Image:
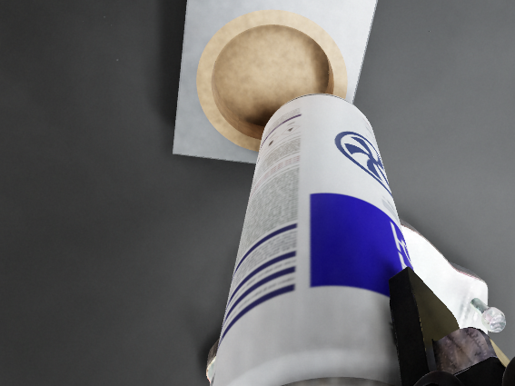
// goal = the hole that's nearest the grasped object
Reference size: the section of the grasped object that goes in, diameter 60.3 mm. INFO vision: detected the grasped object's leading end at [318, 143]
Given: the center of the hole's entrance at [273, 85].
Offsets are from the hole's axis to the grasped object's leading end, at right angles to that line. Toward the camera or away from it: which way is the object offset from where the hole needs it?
Away
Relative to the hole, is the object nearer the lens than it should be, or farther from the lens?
Farther
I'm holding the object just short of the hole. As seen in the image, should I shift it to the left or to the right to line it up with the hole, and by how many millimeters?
To the left, 17.9 mm
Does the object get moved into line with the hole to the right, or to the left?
left
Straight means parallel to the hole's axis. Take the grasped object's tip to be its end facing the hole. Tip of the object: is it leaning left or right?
Right.
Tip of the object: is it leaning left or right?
Right.
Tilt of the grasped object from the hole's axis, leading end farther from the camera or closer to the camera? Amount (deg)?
0°
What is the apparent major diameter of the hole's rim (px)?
123
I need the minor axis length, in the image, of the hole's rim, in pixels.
116
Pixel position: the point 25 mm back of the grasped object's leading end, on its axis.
[319, 166]
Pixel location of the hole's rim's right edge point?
[333, 75]
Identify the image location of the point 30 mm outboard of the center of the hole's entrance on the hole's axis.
[275, 105]
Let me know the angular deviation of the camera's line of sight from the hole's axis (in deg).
18
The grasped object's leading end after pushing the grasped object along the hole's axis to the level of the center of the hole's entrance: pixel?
[316, 135]
